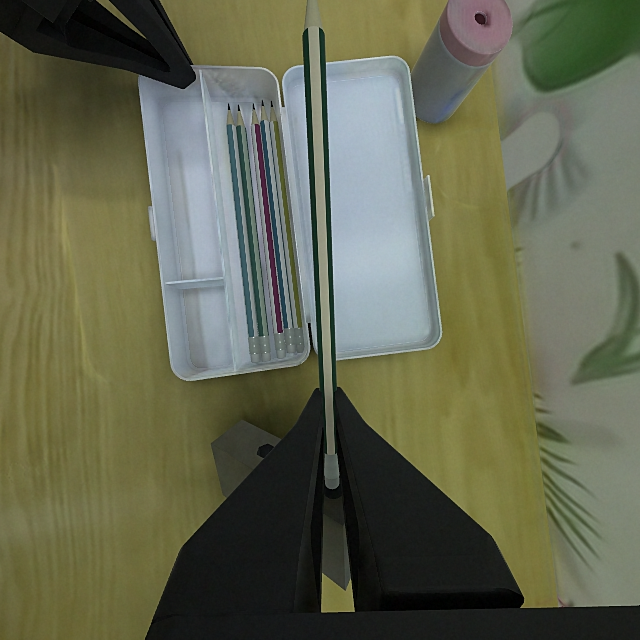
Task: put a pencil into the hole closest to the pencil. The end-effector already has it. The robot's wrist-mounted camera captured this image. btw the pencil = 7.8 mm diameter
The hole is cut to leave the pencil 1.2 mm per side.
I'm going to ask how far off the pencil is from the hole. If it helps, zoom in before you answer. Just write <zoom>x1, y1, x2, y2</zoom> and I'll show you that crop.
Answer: <zoom>270, 430, 370, 530</zoom>
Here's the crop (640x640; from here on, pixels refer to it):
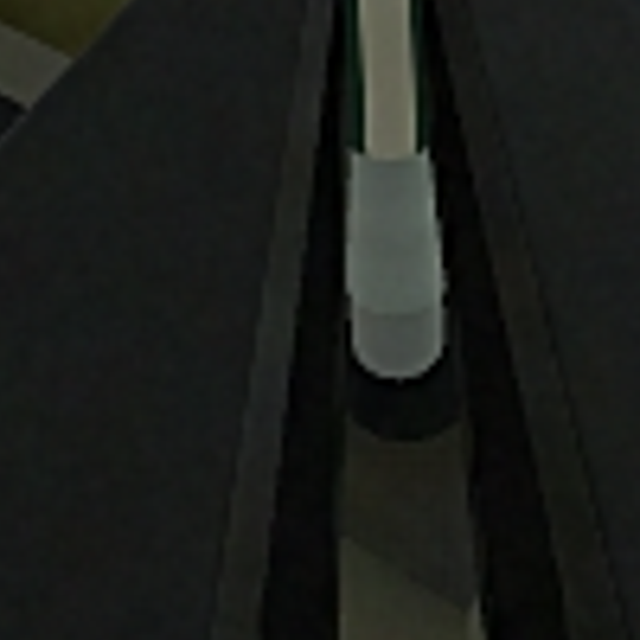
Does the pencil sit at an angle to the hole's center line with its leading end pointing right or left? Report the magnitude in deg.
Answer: left, 1 degree
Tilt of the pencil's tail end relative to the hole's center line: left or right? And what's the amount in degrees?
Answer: right, 1 degree
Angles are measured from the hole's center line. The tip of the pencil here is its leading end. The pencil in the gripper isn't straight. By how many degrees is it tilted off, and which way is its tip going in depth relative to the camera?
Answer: 7°, tip toward the camera
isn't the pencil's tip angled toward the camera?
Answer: yes
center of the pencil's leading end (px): (398, 346)
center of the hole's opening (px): (405, 372)
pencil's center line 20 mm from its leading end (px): (388, 101)
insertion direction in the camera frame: [0.05, 0.95, 0.31]
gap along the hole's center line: 2 mm
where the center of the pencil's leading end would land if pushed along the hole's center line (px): (399, 371)
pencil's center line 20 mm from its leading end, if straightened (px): (386, 127)
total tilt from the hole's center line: 7 degrees
